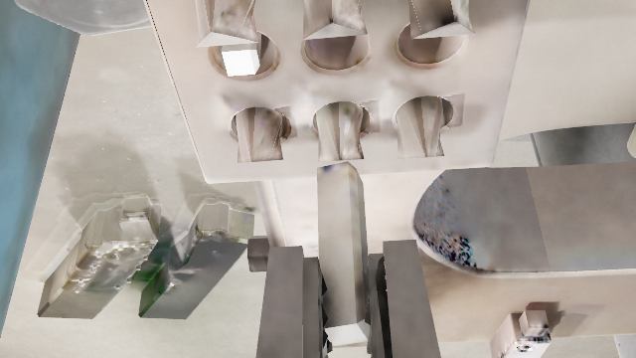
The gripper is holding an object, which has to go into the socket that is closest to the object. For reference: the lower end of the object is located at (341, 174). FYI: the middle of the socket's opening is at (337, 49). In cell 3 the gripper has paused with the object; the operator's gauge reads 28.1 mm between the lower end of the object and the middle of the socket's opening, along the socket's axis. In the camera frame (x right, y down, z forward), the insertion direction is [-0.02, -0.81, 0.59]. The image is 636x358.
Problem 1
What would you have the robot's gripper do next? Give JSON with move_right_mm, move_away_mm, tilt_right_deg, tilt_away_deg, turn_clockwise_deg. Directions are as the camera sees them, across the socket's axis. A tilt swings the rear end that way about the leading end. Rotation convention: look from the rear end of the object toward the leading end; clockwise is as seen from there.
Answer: {"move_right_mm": 0.3, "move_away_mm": 0.1, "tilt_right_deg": 0, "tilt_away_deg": 0, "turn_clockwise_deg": 0}
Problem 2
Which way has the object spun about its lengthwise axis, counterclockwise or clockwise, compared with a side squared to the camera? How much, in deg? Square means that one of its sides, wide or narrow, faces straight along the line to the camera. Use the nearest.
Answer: counterclockwise, 15°
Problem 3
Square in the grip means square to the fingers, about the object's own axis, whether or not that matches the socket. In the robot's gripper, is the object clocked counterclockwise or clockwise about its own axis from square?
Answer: counterclockwise
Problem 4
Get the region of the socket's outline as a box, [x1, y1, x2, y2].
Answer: [304, 24, 369, 73]
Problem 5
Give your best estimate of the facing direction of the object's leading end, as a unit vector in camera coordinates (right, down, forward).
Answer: [-0.02, -0.80, 0.59]
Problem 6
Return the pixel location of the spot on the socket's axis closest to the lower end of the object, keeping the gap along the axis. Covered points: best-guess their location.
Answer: (343, 175)
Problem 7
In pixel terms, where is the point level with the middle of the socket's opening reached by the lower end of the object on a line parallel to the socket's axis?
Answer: (335, 49)
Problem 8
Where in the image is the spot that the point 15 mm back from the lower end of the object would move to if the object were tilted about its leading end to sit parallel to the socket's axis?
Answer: (344, 258)
